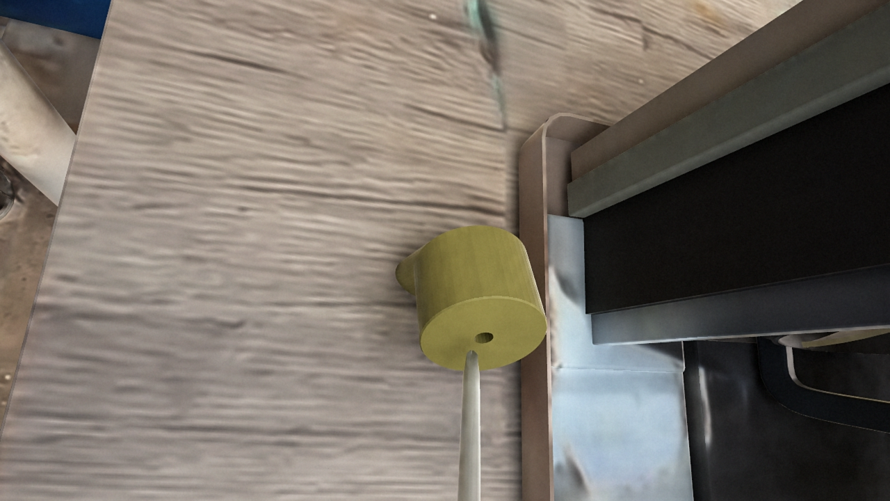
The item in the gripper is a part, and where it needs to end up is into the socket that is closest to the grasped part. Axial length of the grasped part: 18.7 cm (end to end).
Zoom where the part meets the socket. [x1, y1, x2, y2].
[390, 330, 540, 480]
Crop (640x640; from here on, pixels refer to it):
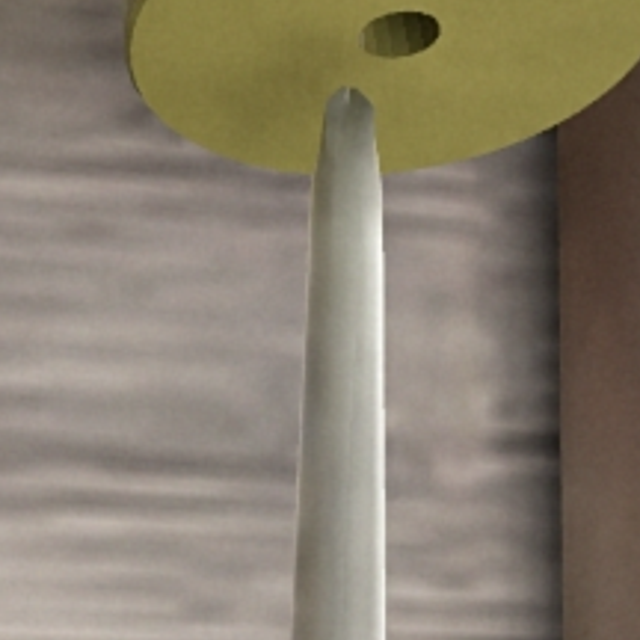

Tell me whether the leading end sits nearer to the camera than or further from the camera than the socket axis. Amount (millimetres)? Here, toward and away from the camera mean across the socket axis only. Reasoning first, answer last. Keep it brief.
Leading end at [348, 92], socket at [399, 34]
Gap along the axis ≈ 3.4 mm
Pushed straight in, it lands at [342, 53]
Its miss has a component of 8.9 px further from the camera
Scale that way ≈ 7.3 px/mm
Offset = 8.9 / 7.3 = 1.2 mm
Final answer: Further, 1.2 mm

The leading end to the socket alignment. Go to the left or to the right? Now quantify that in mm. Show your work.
Leading end at [348, 92], socket at [399, 34]
Gap along the axis ≈ 3.4 mm
Pushed straight in, it lands at [342, 53]
Its miss has a component of 60.0 px to the left
Scale that way ≈ 13.3 px/mm
Offset = 60.0 / 13.3 = 4.5 mm
Final answer: Right, 4.5 mm

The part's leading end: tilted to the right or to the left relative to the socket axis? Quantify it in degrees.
Right, 5 deg

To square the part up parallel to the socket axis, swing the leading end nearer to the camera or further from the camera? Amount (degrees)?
Nearer, 25 deg

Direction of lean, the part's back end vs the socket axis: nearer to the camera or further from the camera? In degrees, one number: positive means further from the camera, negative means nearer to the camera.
-25
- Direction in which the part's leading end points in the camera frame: [0.06, -0.38, 0.92]
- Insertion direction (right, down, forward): [-0.10, -0.72, 0.68]
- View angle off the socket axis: 57 deg
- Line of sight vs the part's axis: 34 deg
